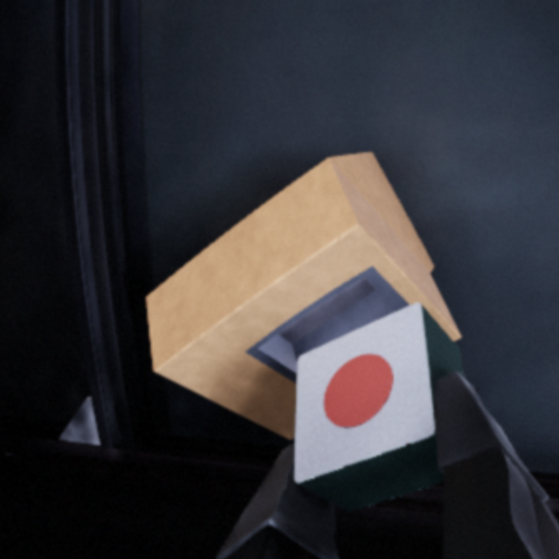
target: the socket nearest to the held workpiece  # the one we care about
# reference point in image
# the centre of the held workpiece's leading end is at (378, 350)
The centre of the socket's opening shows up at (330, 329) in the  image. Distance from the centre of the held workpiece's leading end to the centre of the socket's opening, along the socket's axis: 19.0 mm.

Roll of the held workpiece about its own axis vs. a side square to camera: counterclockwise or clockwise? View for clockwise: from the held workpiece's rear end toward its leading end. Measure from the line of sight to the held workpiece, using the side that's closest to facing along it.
counterclockwise
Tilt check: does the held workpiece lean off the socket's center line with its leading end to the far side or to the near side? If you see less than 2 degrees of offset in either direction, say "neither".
far side
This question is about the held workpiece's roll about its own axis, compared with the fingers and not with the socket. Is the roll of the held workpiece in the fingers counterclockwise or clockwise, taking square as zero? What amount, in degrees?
0 degrees
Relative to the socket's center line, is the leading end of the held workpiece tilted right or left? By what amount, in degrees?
right, 14 degrees
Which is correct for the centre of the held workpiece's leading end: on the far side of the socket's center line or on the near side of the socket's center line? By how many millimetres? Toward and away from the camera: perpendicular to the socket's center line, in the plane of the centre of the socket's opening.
near side, 9.3 mm
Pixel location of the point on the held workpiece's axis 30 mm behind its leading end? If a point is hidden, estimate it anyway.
(384, 455)
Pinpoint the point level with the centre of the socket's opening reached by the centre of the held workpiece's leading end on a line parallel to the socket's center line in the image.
(357, 297)
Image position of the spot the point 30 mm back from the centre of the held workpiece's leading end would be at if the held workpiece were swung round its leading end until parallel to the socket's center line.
(417, 451)
